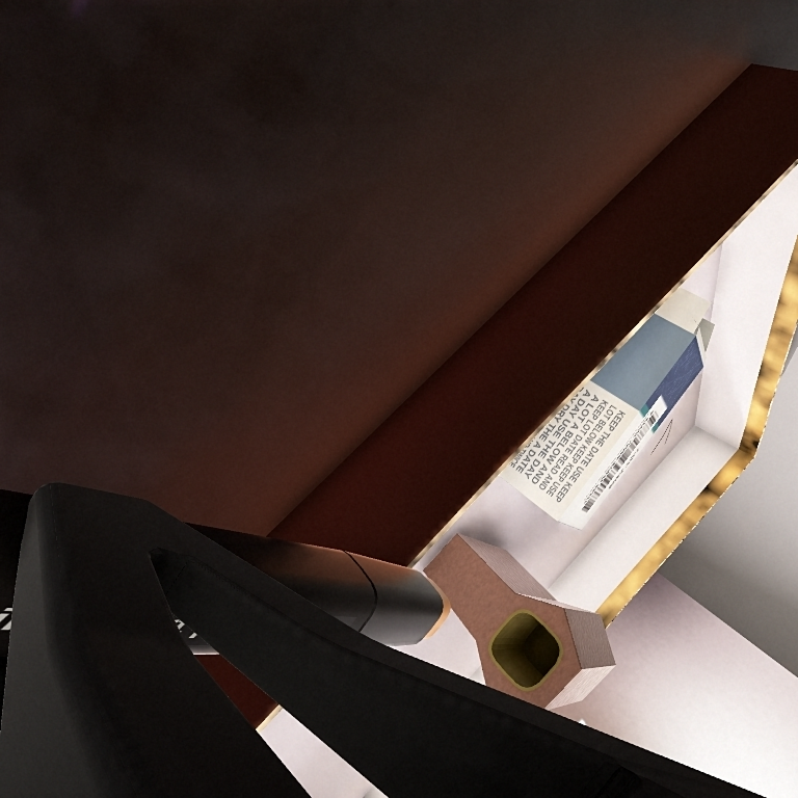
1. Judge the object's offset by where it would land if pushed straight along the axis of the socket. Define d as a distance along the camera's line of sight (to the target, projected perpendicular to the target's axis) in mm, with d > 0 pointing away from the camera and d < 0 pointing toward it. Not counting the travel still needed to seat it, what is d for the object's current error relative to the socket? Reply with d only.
-11.8
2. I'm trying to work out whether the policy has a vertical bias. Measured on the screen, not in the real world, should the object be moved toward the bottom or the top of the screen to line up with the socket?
Bottom
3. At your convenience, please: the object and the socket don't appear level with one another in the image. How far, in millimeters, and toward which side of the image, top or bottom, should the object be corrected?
Toward the bottom, 9.1 mm
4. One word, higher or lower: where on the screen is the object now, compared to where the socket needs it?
higher
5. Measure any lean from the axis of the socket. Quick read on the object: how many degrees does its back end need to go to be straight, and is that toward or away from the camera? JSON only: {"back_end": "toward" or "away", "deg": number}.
{"back_end": "toward", "deg": 5}
